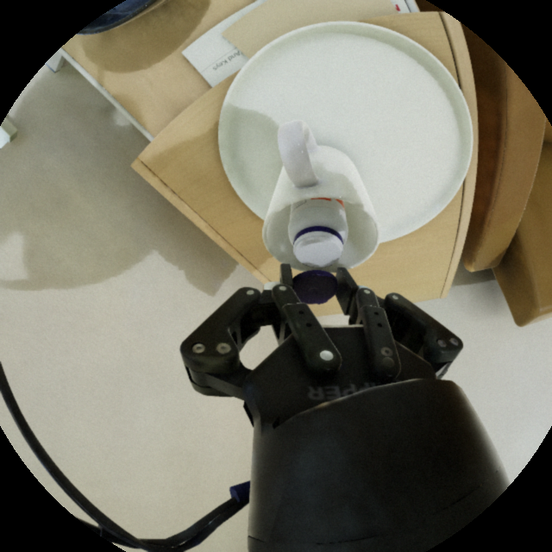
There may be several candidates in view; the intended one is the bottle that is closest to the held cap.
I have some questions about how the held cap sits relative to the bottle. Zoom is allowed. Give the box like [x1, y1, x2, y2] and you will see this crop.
[260, 240, 360, 340]
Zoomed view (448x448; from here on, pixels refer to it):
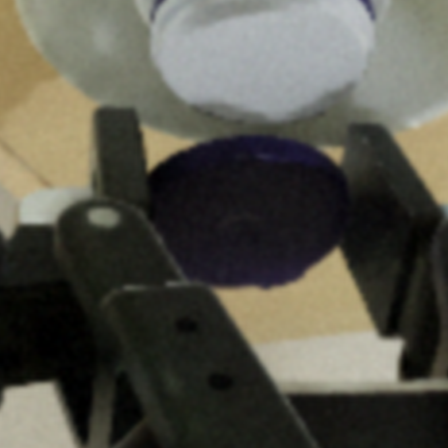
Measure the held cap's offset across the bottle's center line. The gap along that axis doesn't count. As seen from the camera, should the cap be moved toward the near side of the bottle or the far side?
near
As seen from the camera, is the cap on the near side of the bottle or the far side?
far
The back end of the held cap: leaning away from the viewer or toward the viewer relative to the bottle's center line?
toward
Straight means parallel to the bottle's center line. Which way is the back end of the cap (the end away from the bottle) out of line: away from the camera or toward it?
Toward it
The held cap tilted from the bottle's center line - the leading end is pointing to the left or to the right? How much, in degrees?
left, 6.5 deg
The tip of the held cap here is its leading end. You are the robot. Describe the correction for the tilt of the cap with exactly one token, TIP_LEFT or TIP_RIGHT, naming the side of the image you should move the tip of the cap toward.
TIP_RIGHT
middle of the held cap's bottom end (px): (241, 210)
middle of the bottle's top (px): (262, 66)
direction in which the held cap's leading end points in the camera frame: [0.02, -0.76, 0.65]
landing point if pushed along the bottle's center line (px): (243, 124)
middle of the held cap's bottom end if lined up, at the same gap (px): (262, 156)
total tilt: 11.0 deg
